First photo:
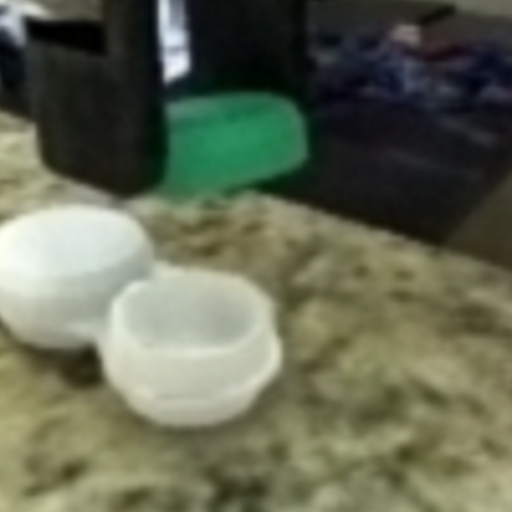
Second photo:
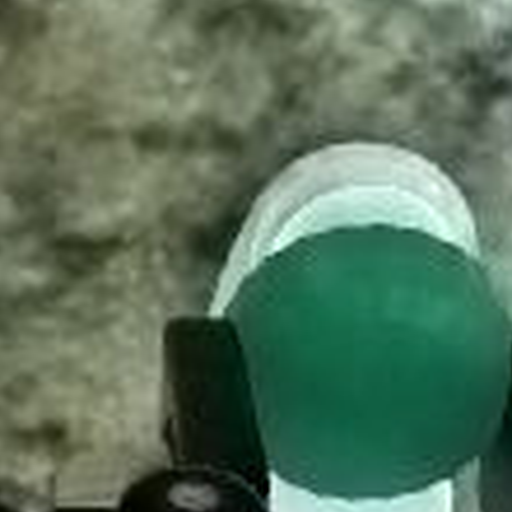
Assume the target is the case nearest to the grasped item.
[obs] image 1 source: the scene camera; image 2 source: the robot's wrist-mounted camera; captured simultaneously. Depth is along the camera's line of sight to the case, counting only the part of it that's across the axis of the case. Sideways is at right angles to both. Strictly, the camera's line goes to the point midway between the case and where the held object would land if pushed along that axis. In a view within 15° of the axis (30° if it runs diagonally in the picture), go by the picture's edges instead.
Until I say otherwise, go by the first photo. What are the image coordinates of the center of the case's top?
(192, 307)

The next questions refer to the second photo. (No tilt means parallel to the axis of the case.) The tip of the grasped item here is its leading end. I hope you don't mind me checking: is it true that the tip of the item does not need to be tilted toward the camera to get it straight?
Yes

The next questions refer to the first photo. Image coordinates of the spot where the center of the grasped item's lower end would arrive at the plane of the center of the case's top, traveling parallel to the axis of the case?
(207, 302)

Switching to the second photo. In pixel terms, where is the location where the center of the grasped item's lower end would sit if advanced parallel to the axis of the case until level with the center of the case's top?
(340, 273)

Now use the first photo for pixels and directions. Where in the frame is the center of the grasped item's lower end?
(209, 169)

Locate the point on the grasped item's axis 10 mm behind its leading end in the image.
(199, 107)

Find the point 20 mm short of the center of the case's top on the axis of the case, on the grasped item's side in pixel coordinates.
(193, 196)

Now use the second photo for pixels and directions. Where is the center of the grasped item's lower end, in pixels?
(362, 347)

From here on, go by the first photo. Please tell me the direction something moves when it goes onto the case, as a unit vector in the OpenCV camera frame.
[-0.04, 0.95, 0.31]

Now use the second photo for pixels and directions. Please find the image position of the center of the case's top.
(364, 280)

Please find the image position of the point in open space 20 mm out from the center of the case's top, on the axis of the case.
(384, 341)

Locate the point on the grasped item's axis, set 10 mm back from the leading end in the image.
(369, 403)

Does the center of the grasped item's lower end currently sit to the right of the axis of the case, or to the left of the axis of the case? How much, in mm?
Left, 2 mm

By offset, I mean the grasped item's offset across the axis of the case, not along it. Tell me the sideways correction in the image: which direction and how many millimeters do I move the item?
Right, 2 mm

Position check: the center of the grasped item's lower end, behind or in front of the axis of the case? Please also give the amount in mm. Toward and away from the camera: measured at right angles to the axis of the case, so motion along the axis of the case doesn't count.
In front, 2 mm

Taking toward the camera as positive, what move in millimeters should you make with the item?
-2 mm

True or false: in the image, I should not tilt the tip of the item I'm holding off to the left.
False

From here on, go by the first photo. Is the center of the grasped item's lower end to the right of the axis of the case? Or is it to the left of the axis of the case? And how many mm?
Right, 3 mm

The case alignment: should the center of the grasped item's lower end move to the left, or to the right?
Left

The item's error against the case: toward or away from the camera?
Away

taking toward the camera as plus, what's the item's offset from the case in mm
-2 mm
